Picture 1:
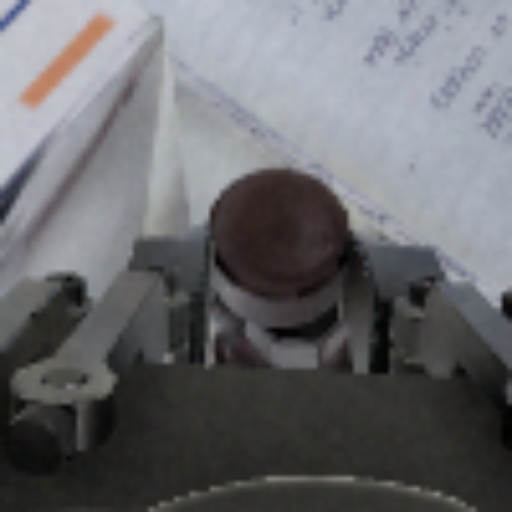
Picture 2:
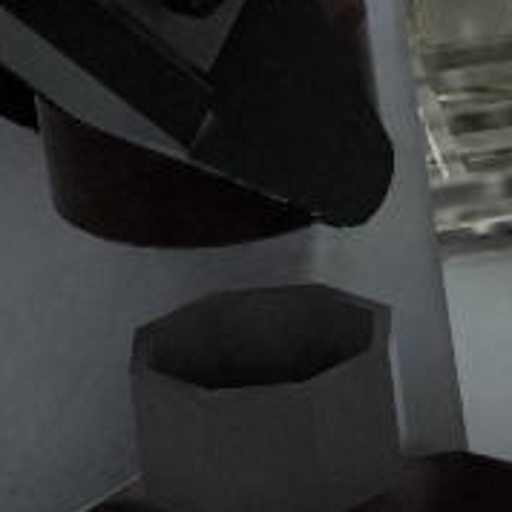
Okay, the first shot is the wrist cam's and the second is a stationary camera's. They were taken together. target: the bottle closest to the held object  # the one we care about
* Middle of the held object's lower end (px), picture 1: (278, 262)
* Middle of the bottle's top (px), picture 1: (299, 297)
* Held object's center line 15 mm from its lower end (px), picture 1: (281, 229)
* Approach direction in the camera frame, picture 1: [-0.02, 0.57, 0.82]
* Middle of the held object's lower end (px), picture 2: (220, 184)
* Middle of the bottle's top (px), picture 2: (262, 339)
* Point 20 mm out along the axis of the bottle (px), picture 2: (233, 110)
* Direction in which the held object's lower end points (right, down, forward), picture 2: [0.12, 0.92, 0.38]
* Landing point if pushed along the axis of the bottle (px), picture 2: (237, 319)
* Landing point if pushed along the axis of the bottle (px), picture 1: (276, 287)
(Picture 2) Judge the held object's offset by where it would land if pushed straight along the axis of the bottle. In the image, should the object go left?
No
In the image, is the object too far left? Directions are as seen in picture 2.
Yes
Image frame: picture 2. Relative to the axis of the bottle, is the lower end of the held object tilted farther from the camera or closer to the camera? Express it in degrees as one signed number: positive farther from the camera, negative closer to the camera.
0
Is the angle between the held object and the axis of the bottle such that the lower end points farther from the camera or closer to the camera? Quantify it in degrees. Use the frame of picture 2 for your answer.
0°
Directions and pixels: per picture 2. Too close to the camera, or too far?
Too far.
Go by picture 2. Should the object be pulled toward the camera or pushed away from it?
pulled
